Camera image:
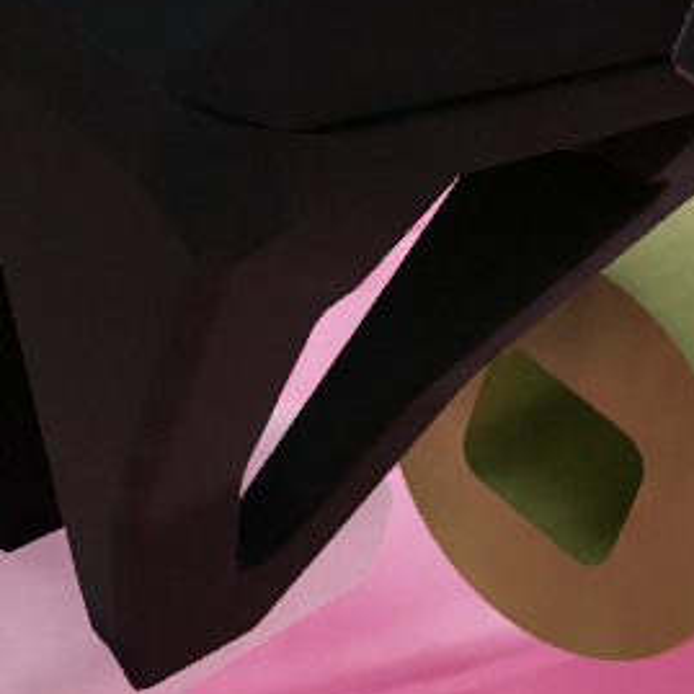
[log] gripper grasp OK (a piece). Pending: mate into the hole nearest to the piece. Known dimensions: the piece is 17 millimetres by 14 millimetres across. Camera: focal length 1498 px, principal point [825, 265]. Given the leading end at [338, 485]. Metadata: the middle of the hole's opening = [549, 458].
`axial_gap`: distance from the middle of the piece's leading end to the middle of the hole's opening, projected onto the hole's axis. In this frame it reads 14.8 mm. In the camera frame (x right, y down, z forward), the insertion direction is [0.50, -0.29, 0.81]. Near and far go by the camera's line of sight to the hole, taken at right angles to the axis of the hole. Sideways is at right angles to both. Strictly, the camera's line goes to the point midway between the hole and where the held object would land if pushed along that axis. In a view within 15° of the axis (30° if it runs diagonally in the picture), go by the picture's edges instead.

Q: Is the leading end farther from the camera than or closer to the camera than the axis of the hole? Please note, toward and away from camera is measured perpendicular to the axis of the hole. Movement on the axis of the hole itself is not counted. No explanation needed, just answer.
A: Farther
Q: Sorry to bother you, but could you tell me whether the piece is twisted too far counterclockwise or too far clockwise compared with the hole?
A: Counterclockwise
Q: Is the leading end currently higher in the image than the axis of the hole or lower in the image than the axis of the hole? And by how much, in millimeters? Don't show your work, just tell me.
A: 8 mm higher
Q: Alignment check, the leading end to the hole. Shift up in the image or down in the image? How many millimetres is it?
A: 8 mm down
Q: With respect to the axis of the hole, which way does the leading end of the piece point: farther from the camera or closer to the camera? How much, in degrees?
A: 2° farther
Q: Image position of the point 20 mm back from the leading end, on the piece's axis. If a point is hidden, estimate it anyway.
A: [177, 572]
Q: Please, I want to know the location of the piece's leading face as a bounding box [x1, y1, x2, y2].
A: [272, 395, 407, 574]
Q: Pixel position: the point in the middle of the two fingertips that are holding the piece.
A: [132, 611]
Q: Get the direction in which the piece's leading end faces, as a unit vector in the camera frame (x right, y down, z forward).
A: [0.48, -0.28, 0.83]
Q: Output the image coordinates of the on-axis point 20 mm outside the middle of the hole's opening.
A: [413, 539]
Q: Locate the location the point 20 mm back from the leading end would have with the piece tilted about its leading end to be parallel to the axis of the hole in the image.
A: [173, 573]
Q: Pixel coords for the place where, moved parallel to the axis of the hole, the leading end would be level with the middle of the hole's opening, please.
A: [439, 431]
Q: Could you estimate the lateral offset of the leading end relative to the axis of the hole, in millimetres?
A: 16
